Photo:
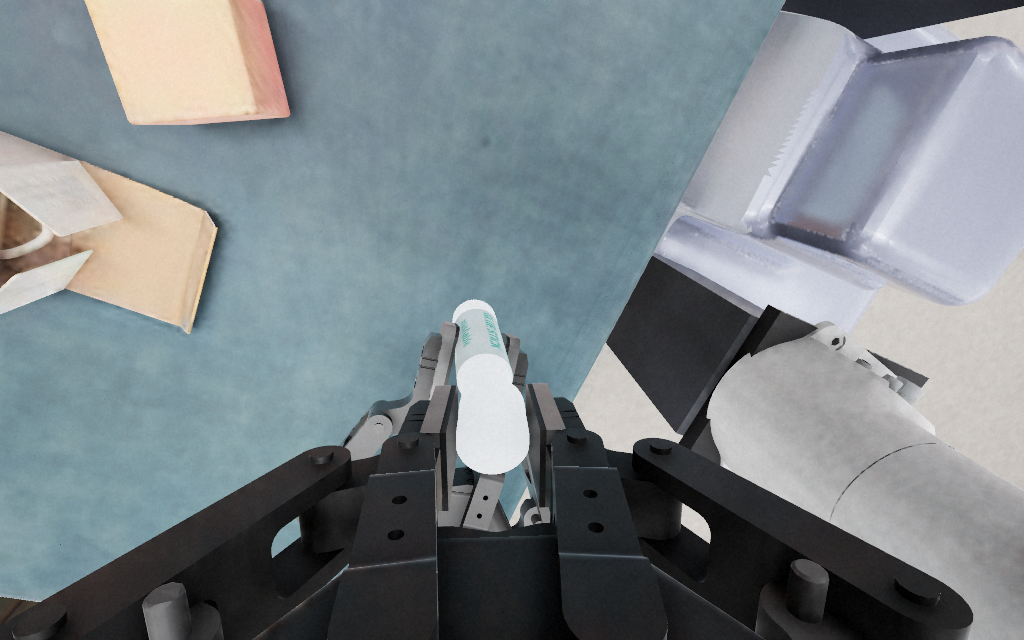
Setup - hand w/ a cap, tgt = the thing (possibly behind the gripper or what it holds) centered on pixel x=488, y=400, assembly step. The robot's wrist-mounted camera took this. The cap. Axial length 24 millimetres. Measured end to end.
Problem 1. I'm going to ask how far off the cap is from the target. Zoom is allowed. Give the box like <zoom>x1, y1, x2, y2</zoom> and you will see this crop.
<zoom>400, 350, 550, 500</zoom>
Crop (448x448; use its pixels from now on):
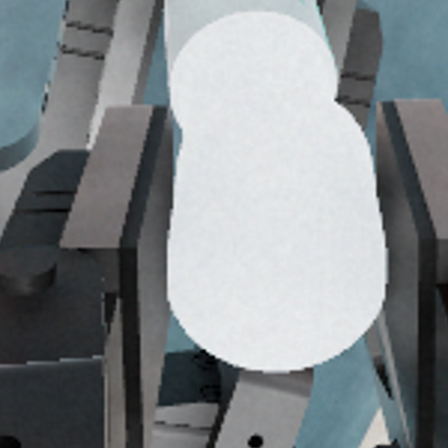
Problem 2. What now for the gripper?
Tilt the cap's back end 4.2° to the right and 6.5° away from the viewer, pivoting on its leading end. Shift the cap 1 mm to the left and 2 mm away from the viewer. Then guide it straight on.
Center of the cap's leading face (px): (274, 172)
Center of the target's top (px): (265, 151)
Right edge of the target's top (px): (345, 136)
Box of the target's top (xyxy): [184, 81, 344, 219]
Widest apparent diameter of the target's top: 161 px
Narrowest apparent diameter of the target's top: 136 px
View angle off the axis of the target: 32.2°
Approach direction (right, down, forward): [-0.14, -0.37, 0.92]
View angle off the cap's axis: 26.9°
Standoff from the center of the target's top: 8 mm
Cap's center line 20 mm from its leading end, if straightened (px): (293, 273)
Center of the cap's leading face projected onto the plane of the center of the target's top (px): (268, 139)
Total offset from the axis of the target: 2 mm
